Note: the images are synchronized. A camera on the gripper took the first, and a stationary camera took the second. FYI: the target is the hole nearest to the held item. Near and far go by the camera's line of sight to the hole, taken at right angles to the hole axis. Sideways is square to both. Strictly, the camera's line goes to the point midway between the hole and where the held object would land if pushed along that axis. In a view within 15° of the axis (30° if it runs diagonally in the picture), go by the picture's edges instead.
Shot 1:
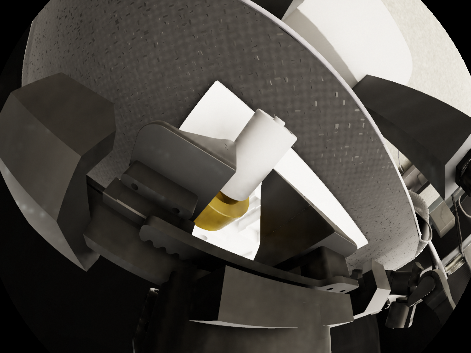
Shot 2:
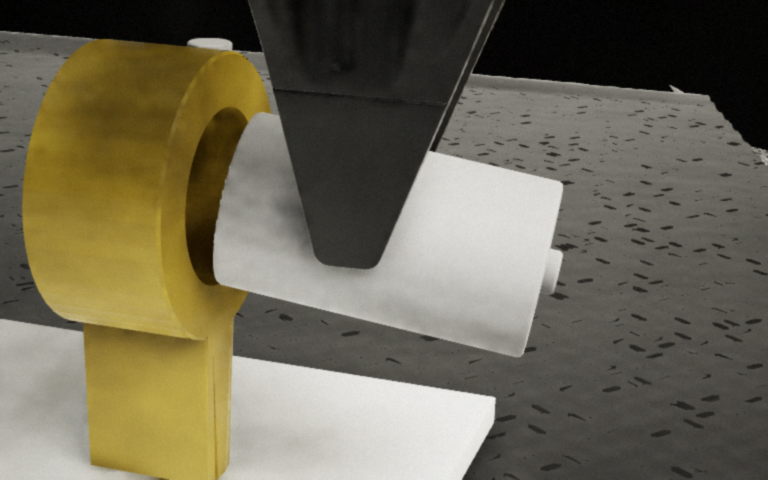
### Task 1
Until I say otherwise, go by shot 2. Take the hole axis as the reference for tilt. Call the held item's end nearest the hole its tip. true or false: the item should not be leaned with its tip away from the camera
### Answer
false
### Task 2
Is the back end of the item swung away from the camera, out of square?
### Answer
Yes
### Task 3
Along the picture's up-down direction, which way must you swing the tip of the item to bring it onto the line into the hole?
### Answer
Downward
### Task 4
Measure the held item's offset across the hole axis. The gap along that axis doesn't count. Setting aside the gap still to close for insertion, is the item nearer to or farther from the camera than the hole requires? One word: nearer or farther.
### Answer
nearer
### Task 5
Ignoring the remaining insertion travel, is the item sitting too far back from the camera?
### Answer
No.
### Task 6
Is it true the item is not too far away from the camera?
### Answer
Yes
